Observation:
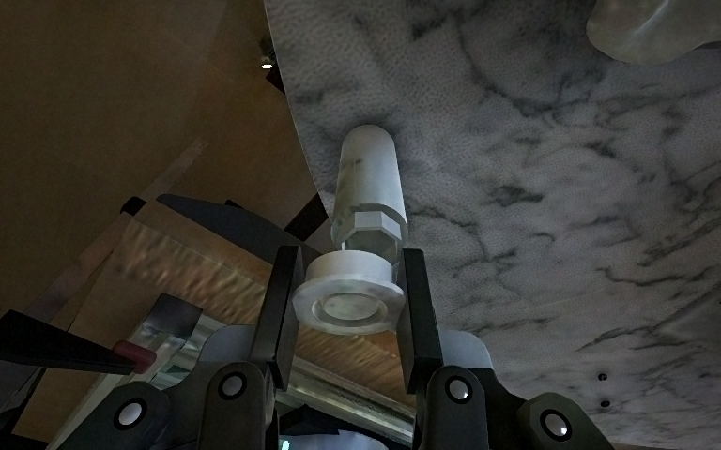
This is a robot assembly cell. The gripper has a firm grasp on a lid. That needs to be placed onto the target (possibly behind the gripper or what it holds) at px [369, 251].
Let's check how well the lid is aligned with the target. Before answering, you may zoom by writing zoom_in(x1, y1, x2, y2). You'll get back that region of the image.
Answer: zoom_in(290, 180, 470, 360)
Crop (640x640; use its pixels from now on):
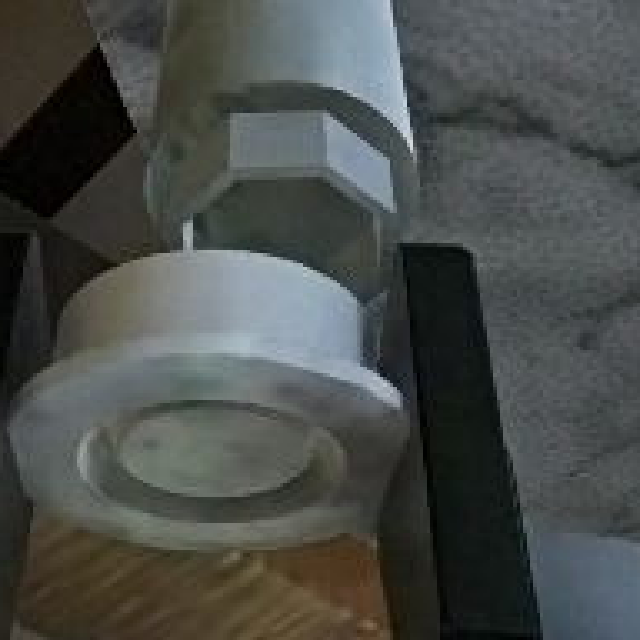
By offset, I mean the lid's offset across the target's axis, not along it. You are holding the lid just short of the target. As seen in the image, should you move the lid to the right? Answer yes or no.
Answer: Yes
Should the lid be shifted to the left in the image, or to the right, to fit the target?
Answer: It should be shifted to the right.
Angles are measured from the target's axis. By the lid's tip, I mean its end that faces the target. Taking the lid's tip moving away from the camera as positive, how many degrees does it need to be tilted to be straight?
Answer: 11°
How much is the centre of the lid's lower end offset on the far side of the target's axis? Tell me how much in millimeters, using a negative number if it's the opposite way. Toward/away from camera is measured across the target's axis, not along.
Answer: 1.1
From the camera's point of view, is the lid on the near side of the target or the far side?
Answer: The far side.
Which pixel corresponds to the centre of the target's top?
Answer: (282, 253)
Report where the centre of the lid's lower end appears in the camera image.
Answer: (216, 341)
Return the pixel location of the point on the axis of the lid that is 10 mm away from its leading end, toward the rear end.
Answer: (213, 443)
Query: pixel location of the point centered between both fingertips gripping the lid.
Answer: (218, 299)
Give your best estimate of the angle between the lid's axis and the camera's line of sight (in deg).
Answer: 58 deg
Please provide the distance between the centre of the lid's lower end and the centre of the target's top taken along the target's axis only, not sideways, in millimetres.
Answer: 10.6 mm
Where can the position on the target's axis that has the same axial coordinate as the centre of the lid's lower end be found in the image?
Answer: (284, 334)
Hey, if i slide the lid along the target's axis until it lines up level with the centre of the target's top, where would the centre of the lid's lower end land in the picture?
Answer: (220, 261)
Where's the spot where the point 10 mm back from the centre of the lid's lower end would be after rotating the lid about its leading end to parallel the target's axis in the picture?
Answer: (212, 430)
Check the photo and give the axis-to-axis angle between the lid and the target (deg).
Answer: 11 deg
